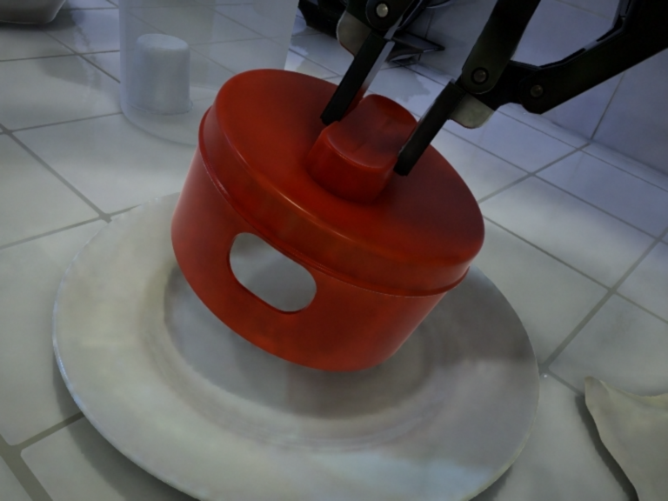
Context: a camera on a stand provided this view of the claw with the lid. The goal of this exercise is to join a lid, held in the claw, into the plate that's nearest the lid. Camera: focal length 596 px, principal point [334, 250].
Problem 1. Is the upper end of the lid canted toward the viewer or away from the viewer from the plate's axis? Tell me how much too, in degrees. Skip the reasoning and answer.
1° toward
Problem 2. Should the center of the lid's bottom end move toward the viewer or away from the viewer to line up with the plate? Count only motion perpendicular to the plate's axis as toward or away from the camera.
toward
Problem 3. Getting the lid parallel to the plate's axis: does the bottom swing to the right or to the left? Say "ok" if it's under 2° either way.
right
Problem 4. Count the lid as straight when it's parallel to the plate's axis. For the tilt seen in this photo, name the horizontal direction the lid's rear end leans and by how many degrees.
Right, 14°
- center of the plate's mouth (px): [306, 303]
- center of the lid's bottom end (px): [299, 262]
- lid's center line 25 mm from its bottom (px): [323, 221]
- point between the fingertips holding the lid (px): [365, 145]
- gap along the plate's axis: 14.5 mm
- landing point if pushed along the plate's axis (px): [293, 286]
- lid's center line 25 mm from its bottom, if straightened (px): [309, 216]
